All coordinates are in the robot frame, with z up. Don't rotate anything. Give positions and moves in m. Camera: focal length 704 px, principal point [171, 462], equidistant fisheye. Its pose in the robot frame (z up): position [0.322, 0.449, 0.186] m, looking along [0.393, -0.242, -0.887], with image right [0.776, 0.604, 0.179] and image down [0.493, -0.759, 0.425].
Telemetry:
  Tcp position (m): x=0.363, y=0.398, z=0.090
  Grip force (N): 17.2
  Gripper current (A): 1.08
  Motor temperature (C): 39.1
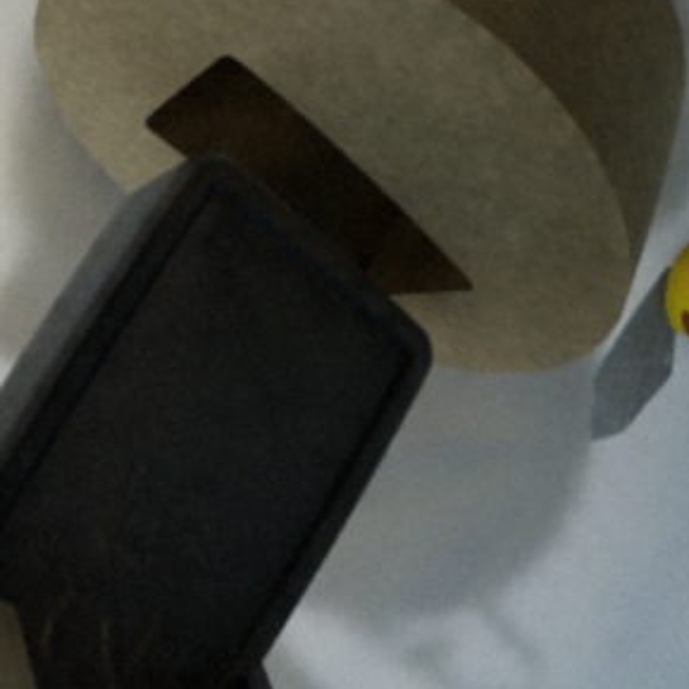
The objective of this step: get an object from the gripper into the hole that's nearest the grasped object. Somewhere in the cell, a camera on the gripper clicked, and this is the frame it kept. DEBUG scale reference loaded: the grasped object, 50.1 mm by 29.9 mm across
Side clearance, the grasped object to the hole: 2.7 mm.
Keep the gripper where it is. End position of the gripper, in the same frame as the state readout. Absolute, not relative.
x=0.363, y=0.398, z=0.090
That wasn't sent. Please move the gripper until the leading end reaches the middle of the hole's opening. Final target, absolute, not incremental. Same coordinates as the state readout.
x=0.361, y=0.408, z=0.083
